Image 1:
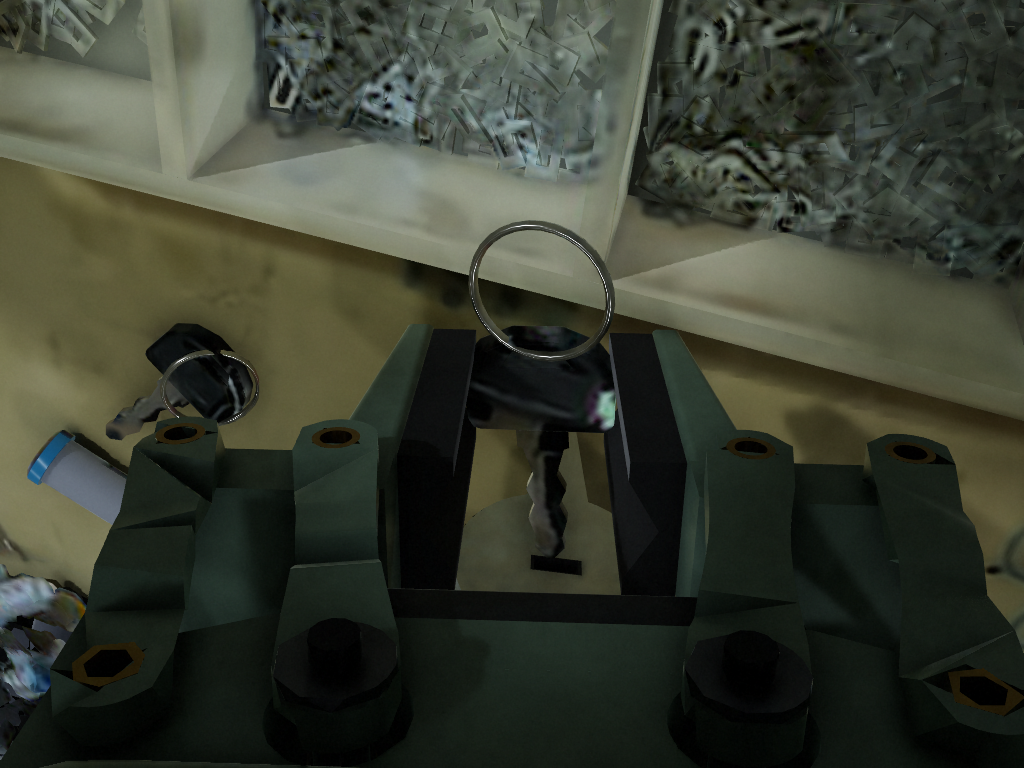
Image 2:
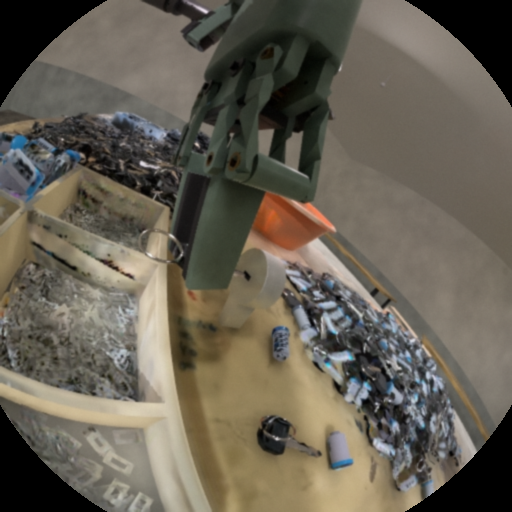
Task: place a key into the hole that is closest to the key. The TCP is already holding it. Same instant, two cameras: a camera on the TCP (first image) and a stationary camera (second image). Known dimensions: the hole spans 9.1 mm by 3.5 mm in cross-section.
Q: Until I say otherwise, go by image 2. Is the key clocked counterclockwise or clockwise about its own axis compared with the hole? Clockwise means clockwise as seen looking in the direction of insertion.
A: Clockwise

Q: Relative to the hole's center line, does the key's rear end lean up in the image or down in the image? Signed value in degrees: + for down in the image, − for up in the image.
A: 2

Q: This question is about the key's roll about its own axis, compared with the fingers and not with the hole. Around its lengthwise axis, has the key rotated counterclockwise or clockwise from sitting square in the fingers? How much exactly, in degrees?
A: Clockwise, 6 degrees

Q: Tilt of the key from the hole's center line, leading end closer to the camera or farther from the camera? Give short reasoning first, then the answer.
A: If it were straight, the key would be seen about 55° from end-on
It's seen about 44° from end-on
Its rear end leans 55 - 44 = 11° closer to the camera, so its leading end points farther from the camera
So: Farther

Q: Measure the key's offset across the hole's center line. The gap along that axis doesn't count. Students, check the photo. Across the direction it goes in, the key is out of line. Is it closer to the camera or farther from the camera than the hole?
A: Closer
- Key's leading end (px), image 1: (550, 554)
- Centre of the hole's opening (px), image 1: (556, 565)
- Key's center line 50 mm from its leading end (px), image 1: (538, 356)
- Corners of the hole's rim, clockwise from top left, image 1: (534, 556), (578, 561), (578, 574), (533, 568)
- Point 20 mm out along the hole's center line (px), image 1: (571, 493)
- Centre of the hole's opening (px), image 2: (246, 275)
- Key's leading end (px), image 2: (244, 275)
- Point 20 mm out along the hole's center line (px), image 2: (223, 267)
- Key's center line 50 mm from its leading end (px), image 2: (183, 256)
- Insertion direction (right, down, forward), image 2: [0.74, 0.32, 0.59]
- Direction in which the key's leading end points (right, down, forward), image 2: [0.63, 0.27, 0.73]
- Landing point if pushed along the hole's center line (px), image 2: (247, 276)
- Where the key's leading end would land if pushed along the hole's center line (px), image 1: (548, 564)

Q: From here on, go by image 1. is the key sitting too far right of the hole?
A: no
